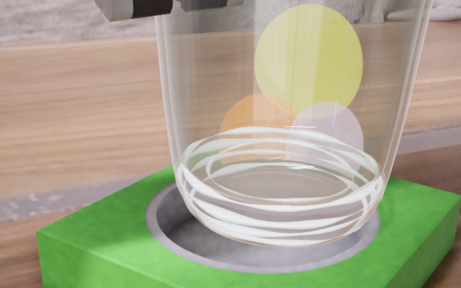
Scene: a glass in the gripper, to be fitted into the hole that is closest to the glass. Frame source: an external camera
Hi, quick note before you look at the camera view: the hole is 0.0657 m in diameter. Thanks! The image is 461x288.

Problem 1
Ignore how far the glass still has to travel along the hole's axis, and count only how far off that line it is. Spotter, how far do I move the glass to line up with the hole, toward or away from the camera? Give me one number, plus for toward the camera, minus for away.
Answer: +1.2 mm

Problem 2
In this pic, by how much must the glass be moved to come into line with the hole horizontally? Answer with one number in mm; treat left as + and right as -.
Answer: +4.7 mm

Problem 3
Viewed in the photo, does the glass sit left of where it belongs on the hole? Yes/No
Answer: No
